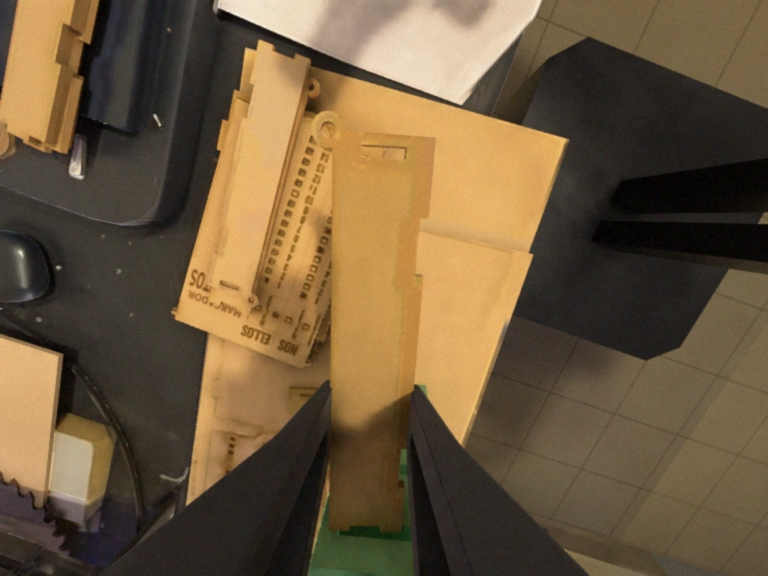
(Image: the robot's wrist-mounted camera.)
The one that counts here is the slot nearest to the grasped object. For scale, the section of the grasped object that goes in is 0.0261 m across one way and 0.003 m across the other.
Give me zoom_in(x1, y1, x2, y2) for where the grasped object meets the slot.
zoom_in(170, 216, 530, 576)
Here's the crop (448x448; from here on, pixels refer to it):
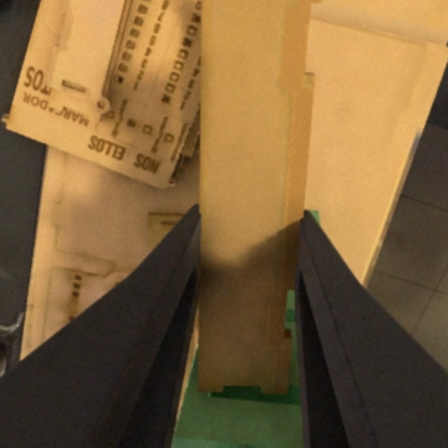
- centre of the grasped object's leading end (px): [242, 387]
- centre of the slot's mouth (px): [257, 391]
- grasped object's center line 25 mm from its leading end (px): [246, 317]
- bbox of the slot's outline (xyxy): [207, 376, 307, 406]
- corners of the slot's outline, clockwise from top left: [210, 376], [306, 386], [307, 406], [207, 396]
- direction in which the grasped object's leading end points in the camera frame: [-0.05, 0.97, 0.25]
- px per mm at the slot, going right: 3.4
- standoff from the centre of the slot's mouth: 1.5 mm
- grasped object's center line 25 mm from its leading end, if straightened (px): [246, 316]
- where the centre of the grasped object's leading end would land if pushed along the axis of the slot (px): [242, 391]
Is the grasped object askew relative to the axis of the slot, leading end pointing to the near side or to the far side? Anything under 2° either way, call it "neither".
neither
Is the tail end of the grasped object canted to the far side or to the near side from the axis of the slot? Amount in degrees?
1° to the near side
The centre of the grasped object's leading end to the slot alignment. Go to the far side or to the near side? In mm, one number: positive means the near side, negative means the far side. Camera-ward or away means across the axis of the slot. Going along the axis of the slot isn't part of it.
-0.4
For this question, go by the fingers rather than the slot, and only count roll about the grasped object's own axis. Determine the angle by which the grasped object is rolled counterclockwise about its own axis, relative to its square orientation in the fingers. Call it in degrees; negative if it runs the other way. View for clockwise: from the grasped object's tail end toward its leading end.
0
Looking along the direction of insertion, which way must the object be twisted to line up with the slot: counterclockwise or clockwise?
clockwise
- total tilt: 1°
